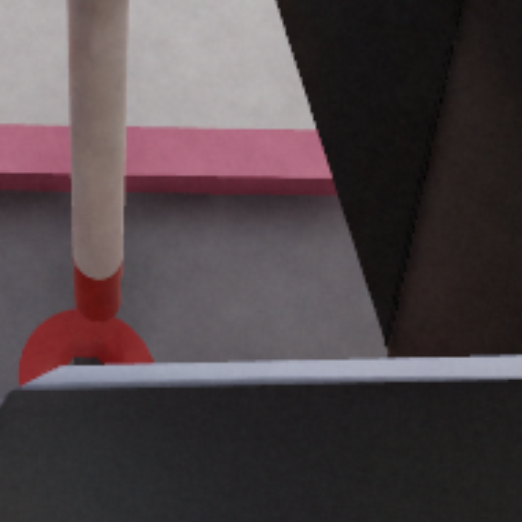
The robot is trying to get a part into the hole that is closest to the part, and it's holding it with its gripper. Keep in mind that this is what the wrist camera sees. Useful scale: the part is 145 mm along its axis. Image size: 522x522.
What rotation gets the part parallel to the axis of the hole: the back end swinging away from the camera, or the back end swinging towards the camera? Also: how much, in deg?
away, 9°
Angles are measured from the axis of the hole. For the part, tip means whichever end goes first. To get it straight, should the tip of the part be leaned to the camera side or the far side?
Lean it 9° to the camera side.
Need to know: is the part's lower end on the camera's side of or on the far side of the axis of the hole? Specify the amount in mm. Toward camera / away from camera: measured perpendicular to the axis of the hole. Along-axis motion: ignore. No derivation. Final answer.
camera's side, 0.4 mm
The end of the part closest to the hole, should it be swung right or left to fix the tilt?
It should be swung left.
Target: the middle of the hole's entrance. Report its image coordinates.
[88, 378]
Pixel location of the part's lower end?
[97, 308]
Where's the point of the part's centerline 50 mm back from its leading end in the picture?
[97, 124]
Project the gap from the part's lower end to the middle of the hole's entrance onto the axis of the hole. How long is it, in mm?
18.8 mm
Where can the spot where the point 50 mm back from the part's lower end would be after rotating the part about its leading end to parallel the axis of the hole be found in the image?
[128, 76]
